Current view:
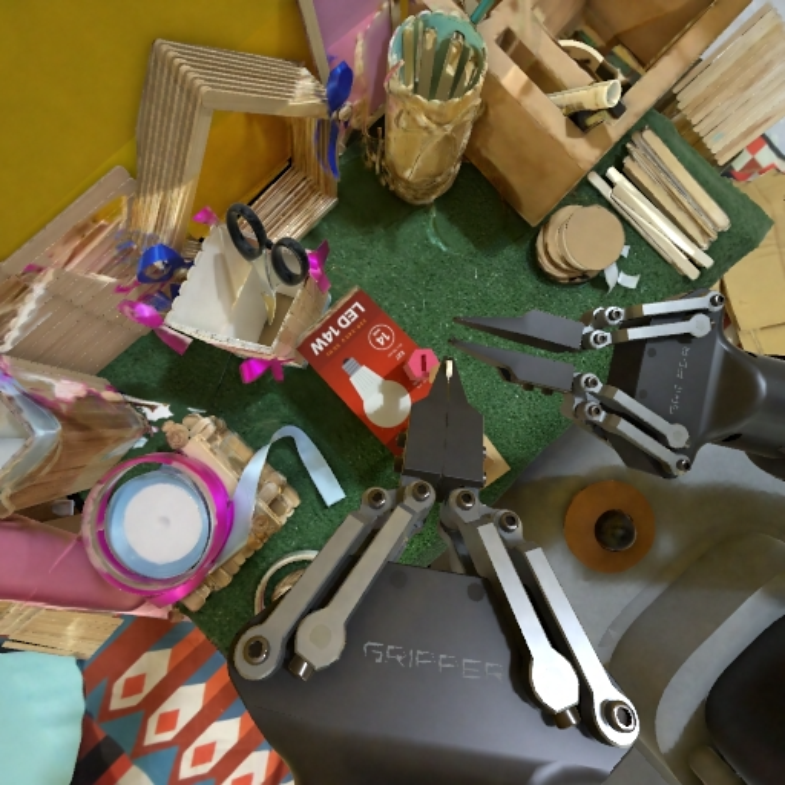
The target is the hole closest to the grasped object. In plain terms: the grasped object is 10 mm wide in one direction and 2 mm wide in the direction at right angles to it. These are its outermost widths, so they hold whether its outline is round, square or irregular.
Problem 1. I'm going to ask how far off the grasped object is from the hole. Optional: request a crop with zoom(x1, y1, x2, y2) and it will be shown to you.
zoom(350, 280, 510, 440)
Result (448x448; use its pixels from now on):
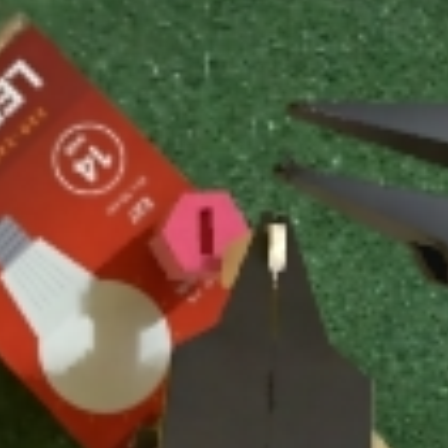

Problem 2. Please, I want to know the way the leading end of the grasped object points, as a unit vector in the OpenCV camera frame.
[0.04, -0.04, 1.00]

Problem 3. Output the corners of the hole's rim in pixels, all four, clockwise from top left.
(198, 208), (212, 208), (213, 254), (199, 255)

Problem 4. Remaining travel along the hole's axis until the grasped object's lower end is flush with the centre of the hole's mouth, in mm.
Can't tell exactly from nearly end-on: about 0 to 22 mm. A side view would settle it.

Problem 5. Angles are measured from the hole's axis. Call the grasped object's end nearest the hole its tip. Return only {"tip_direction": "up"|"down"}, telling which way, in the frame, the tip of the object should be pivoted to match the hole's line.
{"tip_direction": "down"}

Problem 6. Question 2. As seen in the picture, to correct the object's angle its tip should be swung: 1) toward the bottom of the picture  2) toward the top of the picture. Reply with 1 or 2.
1

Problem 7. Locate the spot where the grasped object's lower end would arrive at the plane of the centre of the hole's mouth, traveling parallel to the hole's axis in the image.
(225, 266)

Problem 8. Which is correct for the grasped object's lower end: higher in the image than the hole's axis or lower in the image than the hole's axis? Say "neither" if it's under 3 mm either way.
lower

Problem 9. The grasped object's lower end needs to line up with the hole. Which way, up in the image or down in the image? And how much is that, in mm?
up, 8.6 mm

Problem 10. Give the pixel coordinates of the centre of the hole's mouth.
(205, 231)

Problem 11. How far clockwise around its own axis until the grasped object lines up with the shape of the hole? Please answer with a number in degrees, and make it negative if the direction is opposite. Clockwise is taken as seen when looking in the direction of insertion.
-7

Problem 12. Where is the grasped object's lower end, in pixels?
(226, 265)

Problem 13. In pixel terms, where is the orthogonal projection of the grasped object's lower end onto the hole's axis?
(206, 231)
